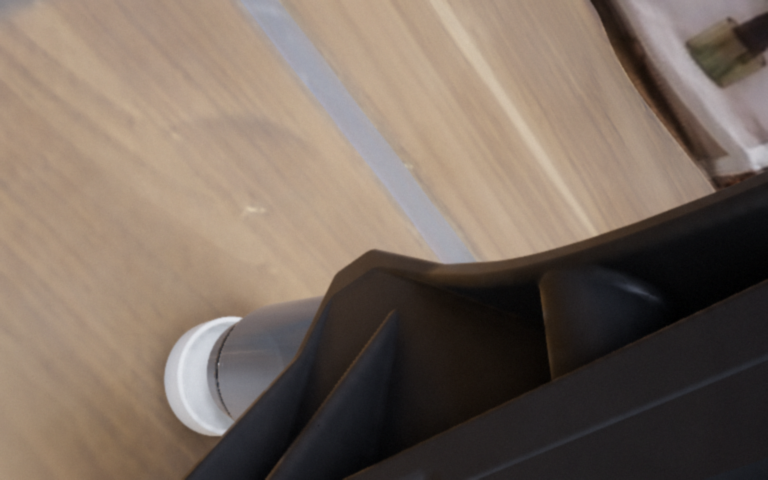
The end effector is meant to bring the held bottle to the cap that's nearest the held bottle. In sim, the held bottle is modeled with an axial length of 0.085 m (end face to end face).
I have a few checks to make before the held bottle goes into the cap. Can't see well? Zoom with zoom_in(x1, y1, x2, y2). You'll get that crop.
zoom_in(140, 270, 320, 450)
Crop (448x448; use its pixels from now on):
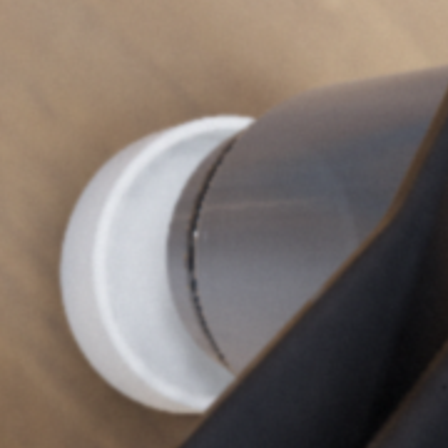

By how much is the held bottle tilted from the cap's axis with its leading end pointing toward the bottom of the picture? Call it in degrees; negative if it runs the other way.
-4

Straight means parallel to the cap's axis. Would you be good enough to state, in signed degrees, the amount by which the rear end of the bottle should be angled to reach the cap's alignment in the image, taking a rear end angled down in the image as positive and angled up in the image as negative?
-4°

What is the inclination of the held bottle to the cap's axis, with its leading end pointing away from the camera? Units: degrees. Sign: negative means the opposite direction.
4

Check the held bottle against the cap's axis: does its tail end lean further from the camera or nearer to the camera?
nearer
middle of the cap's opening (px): [235, 260]
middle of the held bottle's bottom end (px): [291, 249]
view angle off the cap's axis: 28 deg
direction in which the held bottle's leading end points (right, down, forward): [-0.59, 0.15, 0.79]
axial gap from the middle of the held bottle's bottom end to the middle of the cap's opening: 13 mm
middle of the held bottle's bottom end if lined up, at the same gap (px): [289, 250]
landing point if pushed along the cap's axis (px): [237, 258]
